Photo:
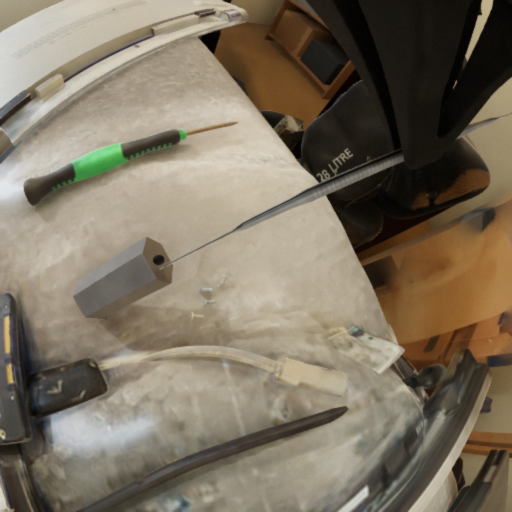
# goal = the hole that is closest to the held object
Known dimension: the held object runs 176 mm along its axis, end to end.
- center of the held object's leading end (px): [158, 269]
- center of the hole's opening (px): [158, 259]
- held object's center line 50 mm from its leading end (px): [297, 200]
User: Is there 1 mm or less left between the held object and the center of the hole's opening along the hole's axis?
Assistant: yes
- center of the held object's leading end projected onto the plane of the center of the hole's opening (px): [157, 269]
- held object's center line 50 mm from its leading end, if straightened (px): [296, 199]
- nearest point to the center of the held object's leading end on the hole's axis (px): [160, 259]
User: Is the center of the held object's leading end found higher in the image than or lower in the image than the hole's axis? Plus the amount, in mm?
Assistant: lower, 3 mm
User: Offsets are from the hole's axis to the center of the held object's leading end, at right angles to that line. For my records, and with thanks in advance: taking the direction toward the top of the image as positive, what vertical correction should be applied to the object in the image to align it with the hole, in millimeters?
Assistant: +3 mm
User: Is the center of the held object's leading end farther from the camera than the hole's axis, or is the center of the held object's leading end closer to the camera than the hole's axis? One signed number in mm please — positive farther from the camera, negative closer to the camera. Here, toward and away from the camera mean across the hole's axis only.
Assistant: -4
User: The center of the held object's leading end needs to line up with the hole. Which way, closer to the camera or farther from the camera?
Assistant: farther
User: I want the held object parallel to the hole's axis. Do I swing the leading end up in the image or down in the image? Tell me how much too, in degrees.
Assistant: 0°
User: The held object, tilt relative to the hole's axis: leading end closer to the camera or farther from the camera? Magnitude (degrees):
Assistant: 0°
